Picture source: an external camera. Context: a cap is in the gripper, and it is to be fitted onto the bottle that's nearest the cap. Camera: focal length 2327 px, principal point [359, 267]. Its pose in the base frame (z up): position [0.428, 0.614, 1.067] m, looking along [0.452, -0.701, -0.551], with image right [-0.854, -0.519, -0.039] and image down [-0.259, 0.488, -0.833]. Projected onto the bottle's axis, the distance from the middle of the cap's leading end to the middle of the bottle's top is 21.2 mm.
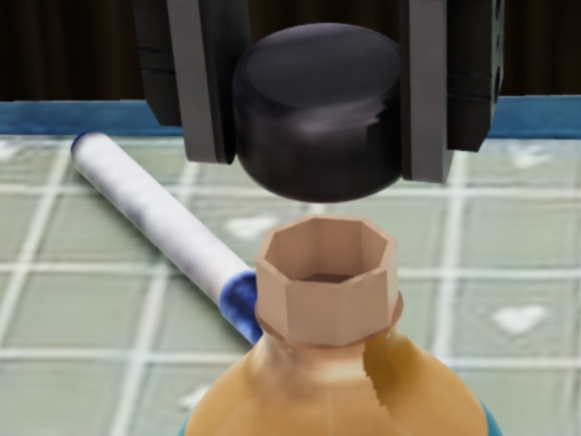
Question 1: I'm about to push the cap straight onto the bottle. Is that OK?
Not yet. Swing the cap's upper end 4° away from the camera, pivoting on its bottom. Shift the cap 1.2 mm left and 4.6 mm away from the camera. Then slide it straight on.
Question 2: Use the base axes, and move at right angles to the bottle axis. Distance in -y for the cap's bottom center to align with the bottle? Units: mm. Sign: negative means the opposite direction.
+3.2
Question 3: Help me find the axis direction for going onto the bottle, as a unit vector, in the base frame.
[0.00, 0.00, -1.00]
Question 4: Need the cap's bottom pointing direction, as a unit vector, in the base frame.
[0.05, -0.04, -1.00]
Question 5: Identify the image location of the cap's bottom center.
[327, 156]
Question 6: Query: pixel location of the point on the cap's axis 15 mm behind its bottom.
[324, 79]
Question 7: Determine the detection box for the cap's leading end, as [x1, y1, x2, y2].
[238, 107, 415, 208]
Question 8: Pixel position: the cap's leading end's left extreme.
[238, 160]
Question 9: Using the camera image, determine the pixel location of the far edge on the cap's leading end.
[324, 107]
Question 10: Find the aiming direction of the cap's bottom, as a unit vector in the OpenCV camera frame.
[0.02, 0.80, 0.60]
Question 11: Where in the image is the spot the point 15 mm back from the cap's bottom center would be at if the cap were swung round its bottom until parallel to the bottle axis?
[322, 76]
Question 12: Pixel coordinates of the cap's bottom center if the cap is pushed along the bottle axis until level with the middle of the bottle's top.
[332, 263]
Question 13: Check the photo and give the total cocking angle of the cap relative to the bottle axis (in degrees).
4°
